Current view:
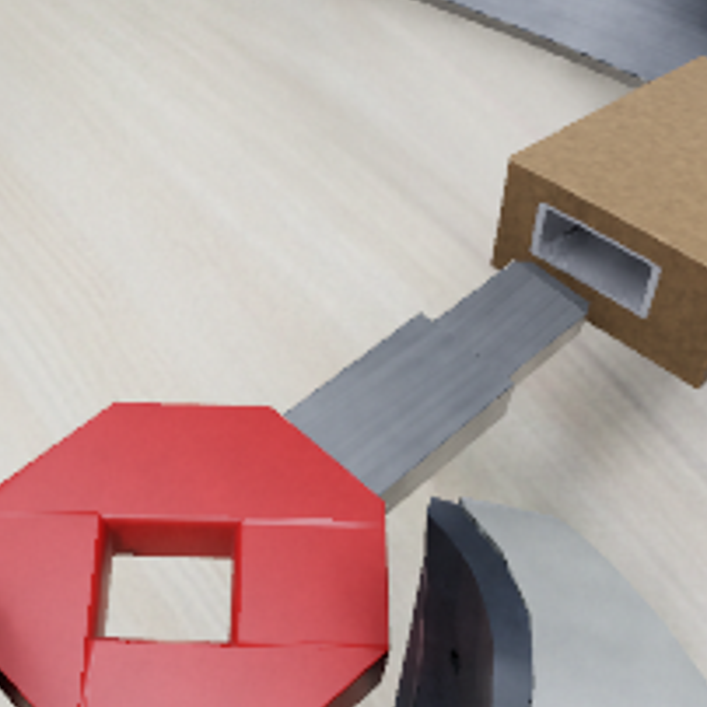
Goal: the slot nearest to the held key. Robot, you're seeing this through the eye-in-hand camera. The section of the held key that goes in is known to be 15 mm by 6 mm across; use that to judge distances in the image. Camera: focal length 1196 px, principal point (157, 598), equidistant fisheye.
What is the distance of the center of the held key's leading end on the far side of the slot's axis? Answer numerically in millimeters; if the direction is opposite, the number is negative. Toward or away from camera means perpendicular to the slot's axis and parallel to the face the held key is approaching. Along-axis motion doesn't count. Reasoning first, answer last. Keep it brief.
Leading end at (560, 285), slot at (593, 259)
Gap along the axis ≈ 2.0 mm
Pushed straight in, it lands at (568, 280)
Its miss has a component of 32.4 px further from the camera
Scale that way ≈ 5.76 px/mm
Offset = 32.4 / 5.76 = 5.6 mm
Final answer: +5.6
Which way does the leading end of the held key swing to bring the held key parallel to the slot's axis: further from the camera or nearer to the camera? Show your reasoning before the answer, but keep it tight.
Leading end at (560, 285)
50 mm back along its center line: (283, 505)
If it were straight, that would be at (290, 473)
The difference has a component of 27.8 px further from the camera
At about 4.89 px/mm, that's 27.8 / 4.89 = 5.7 mm
Its back end leans asin(5.7 / 50) = 7° that way, so its leading end points nearer to the camera
Final answer: further
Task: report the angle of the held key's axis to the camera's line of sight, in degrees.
49
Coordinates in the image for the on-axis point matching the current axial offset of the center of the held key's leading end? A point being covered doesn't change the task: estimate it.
(585, 264)
